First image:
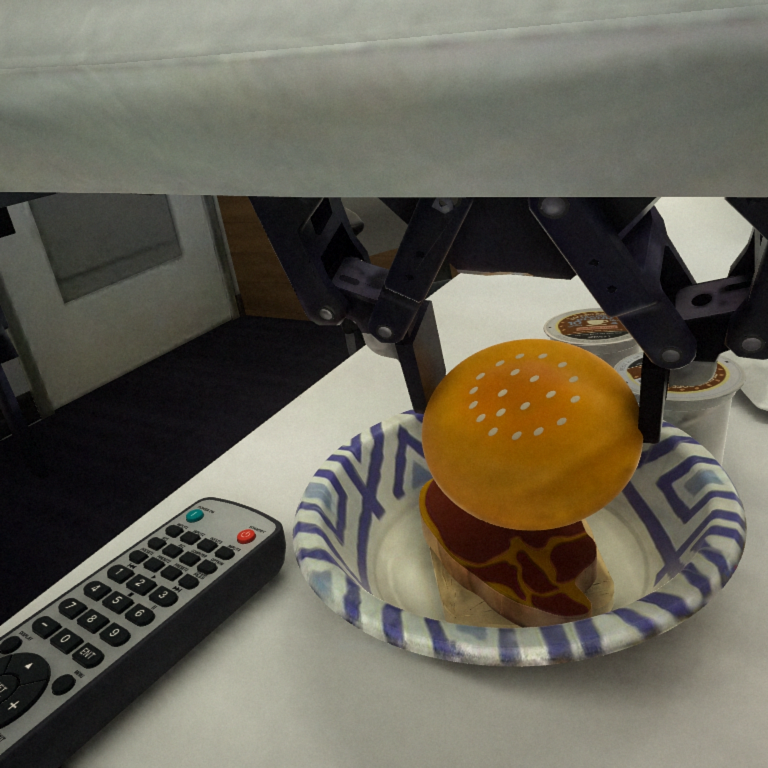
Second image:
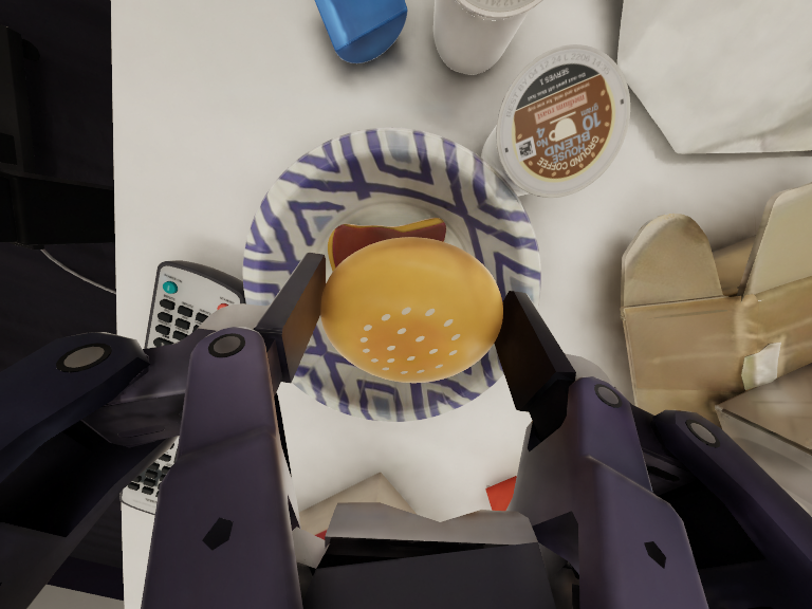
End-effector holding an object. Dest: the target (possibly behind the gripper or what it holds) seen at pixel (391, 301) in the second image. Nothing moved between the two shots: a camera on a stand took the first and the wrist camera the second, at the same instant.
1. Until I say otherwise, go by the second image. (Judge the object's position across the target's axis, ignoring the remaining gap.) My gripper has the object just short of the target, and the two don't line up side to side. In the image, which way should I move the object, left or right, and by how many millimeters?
Left, 9.3 mm
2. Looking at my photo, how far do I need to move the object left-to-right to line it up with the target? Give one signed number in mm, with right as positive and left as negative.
-9.3 mm
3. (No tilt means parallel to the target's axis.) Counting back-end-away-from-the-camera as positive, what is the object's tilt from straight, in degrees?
25 degrees
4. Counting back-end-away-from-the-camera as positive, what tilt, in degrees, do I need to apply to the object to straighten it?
-25 degrees
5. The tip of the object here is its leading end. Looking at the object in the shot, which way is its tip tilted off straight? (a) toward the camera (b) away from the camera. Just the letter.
a
